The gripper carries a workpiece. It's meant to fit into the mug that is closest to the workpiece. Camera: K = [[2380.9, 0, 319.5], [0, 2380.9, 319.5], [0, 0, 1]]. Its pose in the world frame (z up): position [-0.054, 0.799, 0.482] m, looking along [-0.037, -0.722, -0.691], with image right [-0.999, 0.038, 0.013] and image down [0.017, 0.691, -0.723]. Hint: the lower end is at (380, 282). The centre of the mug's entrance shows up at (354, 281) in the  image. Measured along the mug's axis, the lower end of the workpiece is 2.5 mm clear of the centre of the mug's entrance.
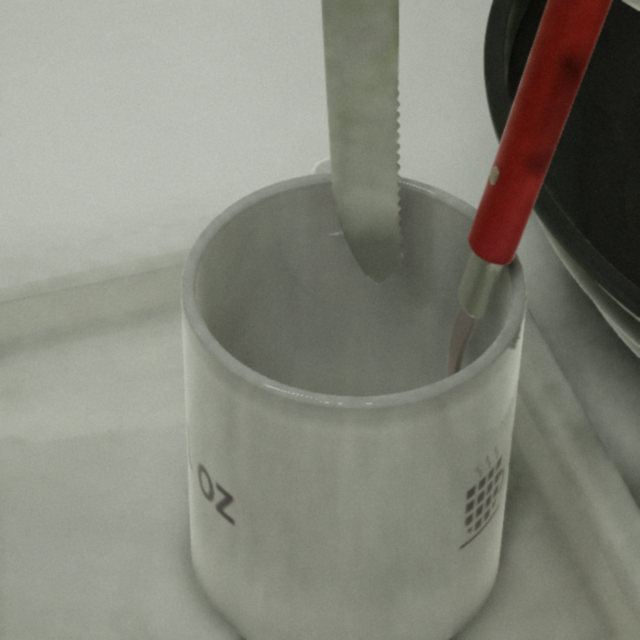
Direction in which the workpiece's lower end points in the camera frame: [0.04, 0.78, 0.62]
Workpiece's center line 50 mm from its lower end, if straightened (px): (386, 115)
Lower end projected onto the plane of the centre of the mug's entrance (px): (379, 290)
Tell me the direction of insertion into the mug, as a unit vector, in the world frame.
[0.00, 0.00, -1.00]
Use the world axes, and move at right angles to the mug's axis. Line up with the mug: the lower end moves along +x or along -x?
+x
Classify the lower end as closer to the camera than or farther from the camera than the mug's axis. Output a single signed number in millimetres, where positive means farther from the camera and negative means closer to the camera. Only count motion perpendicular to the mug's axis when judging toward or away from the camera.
-2.8
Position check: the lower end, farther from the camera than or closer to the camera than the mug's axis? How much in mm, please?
Closer, 2.8 mm
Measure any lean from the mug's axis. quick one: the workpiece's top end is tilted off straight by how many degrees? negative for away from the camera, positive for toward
-5°
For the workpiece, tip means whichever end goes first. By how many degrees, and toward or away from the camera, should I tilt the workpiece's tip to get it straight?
5 degrees, away from the camera.
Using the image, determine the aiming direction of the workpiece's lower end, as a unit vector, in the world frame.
[-0.05, 0.10, -0.99]
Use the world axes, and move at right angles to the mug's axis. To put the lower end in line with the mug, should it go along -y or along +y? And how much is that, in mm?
-y, 3.2 mm
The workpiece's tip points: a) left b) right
b
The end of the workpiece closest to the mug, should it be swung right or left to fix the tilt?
It should be swung left.
